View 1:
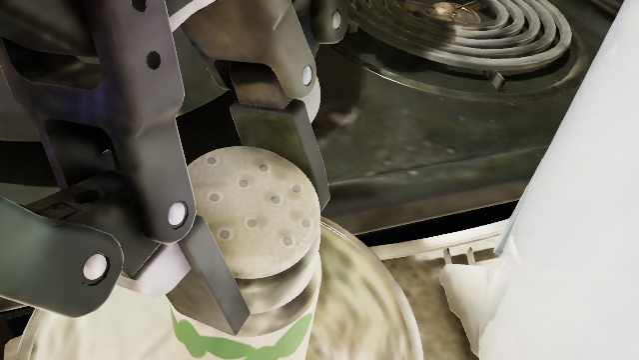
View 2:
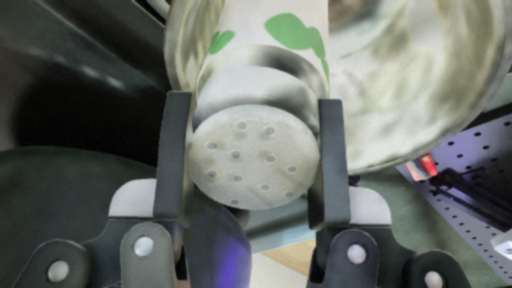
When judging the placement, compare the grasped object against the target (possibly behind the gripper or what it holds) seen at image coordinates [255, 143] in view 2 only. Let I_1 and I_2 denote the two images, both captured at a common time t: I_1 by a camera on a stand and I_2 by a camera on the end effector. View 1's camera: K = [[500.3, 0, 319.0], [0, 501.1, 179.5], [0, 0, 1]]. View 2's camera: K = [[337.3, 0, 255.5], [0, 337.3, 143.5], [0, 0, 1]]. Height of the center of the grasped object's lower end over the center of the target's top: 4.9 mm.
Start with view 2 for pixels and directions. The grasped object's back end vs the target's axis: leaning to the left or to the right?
Right
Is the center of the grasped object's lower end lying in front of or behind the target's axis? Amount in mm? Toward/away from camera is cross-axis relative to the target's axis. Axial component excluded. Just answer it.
0.5 mm behind
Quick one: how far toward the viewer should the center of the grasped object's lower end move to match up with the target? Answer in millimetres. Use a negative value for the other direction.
0.5
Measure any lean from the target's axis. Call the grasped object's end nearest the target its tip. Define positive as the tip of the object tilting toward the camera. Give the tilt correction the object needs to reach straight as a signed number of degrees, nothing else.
12
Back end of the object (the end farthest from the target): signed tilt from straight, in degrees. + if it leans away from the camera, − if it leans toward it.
-12°
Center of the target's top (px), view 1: (247,225)
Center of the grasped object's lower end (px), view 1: (246,212)
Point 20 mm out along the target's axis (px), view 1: (248,172)
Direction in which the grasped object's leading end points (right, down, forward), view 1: [-0.24, 0.57, 0.78]
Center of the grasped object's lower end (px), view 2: (253,157)
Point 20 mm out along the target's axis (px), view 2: (247,200)
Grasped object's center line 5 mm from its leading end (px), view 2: (253,168)
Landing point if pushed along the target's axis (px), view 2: (255,144)
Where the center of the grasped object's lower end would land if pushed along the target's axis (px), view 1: (245,224)
